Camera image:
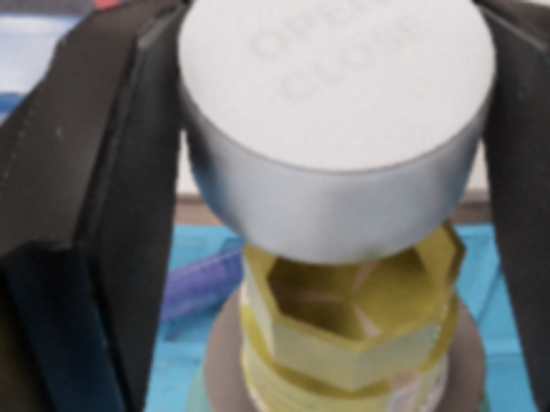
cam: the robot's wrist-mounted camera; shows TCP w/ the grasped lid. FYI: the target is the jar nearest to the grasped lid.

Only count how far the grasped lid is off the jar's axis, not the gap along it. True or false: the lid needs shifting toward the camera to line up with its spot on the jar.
True
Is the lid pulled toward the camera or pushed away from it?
pushed
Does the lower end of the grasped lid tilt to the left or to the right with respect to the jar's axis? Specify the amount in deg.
1° left
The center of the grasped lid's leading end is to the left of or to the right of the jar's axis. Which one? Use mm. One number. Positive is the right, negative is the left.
-4
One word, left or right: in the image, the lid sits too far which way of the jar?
left
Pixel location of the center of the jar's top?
(354, 250)
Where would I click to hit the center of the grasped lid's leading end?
(331, 140)
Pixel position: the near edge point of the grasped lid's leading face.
(319, 264)
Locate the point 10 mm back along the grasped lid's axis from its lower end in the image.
(334, 85)
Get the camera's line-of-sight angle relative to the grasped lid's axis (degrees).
38
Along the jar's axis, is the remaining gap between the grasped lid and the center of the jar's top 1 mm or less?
no
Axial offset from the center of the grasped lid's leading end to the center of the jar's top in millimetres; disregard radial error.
19 mm
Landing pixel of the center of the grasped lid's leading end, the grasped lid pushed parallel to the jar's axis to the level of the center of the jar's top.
(327, 224)
